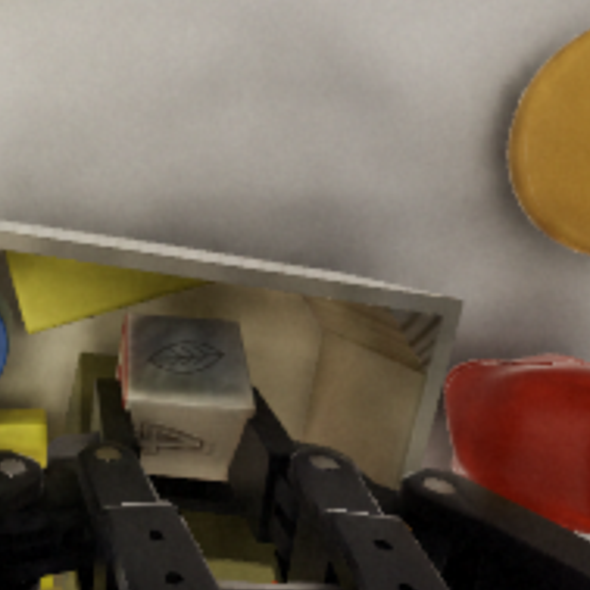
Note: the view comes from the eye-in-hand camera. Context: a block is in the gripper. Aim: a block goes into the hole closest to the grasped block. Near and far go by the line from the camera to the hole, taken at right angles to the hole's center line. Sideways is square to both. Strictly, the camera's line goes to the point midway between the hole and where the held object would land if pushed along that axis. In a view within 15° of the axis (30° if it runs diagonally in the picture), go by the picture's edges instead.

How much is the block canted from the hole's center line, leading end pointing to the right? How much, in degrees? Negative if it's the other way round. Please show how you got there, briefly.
Leading end at (167, 431)
20 mm back along its center line: (178, 382)
If it were straight, that would be at (186, 384)
The difference has a component of 7.6 px to the left
At about 4.08 px/mm, that's 7.6 / 4.08 = 1.9 mm
Its back end leans asin(1.9 / 20) = 5° that way, so its leading end points to the right
Answer: 5
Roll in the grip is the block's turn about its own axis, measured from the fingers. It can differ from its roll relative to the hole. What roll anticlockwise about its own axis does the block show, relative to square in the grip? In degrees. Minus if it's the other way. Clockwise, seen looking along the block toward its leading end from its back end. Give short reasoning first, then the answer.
Across its leading end, its midline runs from (113, 426) to (221, 436)
Square in the fingers, that would run from (113, 429) to (221, 433)
So it's rolled about 3° clockwise
Answer: -3
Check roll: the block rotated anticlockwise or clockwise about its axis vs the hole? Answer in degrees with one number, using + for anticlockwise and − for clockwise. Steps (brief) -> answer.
Across its leading end, its midline runs from (113, 426) to (221, 436)
Matched to the hole, that would run from (113, 428) to (221, 434)
So it's rolled about 2° clockwise
Answer: -2
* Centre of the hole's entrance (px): (164, 443)
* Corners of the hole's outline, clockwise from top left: (105, 391), (212, 403), (231, 503), (107, 489)
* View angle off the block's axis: 39°
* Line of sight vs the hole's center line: 39°
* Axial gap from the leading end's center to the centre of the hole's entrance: 4.7 mm
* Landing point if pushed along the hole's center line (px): (163, 441)
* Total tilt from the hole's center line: 5°
